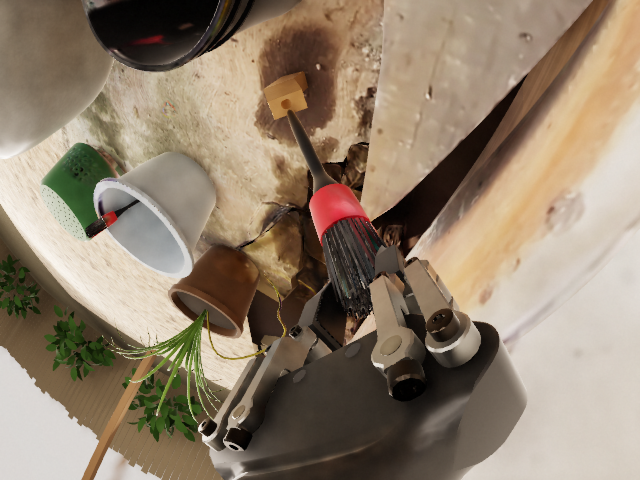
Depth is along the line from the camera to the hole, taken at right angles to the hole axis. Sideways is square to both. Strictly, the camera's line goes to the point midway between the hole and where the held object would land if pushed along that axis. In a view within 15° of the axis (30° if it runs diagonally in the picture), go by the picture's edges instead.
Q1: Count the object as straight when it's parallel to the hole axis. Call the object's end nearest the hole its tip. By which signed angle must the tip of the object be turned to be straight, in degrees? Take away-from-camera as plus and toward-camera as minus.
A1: +4°
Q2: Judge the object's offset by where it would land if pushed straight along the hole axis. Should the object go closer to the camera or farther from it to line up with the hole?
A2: Closer
